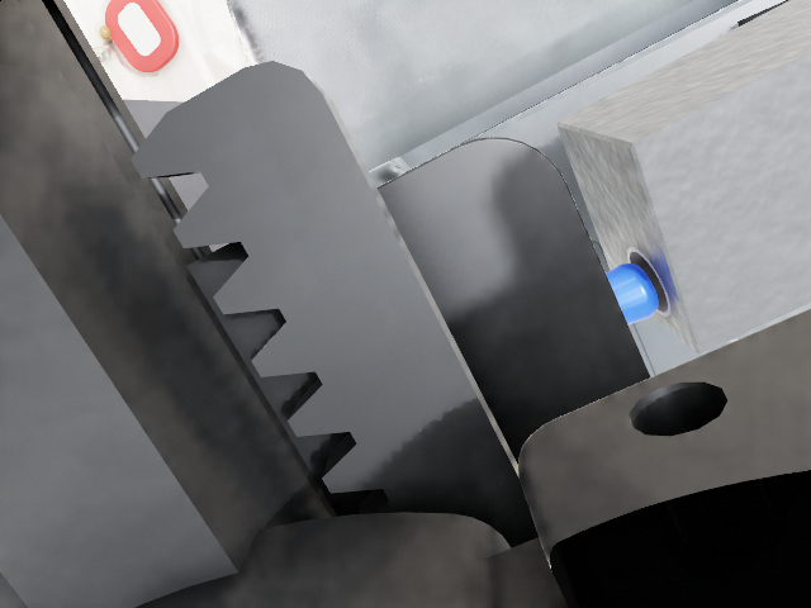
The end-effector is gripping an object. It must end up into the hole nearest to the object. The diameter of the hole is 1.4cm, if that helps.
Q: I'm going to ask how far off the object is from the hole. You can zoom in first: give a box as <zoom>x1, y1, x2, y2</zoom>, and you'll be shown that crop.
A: <zoom>600, 210, 740, 350</zoom>
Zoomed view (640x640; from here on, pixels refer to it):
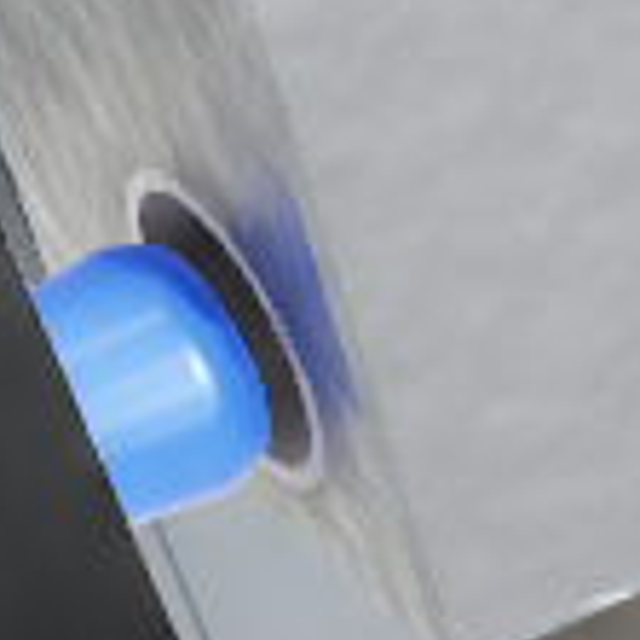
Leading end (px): (213, 345)
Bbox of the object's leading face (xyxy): [147, 230, 284, 461]
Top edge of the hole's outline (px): (145, 191)
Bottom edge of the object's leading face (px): (276, 461)
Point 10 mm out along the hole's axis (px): (17, 428)
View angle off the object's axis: 75°
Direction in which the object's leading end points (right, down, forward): [0.89, -0.44, -0.13]
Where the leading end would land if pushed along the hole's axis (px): (245, 329)

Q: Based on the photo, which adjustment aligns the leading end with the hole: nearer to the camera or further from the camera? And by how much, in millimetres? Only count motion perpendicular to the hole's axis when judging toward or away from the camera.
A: Further, 3.2 mm

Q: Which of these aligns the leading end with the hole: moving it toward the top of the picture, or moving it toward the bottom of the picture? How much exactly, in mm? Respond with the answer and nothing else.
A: Up, 0.5 mm
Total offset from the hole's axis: 3.2 mm
